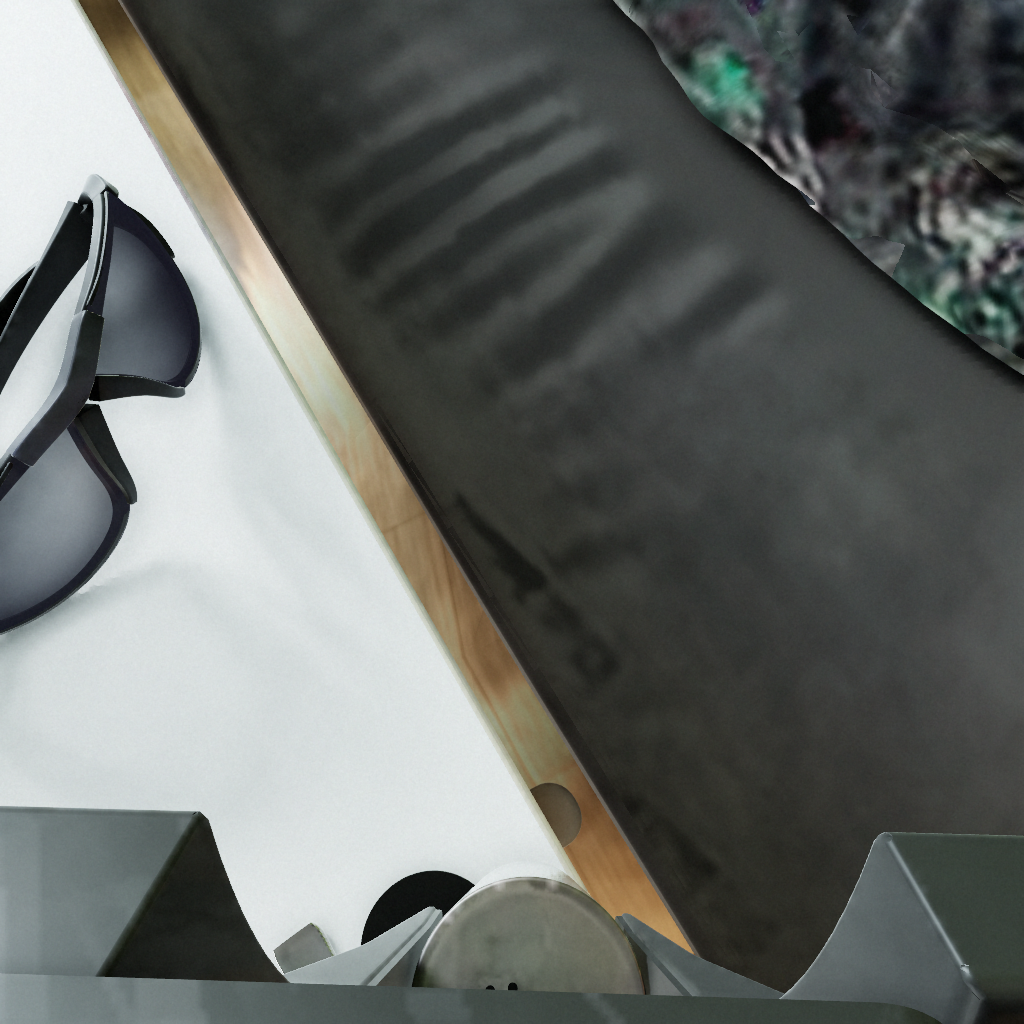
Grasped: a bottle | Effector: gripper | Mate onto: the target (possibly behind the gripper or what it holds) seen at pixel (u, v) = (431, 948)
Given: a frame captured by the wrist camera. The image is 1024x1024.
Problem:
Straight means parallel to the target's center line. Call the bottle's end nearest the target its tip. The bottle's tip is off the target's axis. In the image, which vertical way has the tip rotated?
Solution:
Down

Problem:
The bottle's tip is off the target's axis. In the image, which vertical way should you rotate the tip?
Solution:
Up

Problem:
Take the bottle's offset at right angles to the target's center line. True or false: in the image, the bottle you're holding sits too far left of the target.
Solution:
False

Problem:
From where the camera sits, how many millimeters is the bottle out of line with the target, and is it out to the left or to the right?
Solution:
22 mm, to the right

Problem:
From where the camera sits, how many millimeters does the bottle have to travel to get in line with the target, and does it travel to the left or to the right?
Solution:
22 mm, to the left

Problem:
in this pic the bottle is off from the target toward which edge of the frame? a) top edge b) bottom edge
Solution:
a
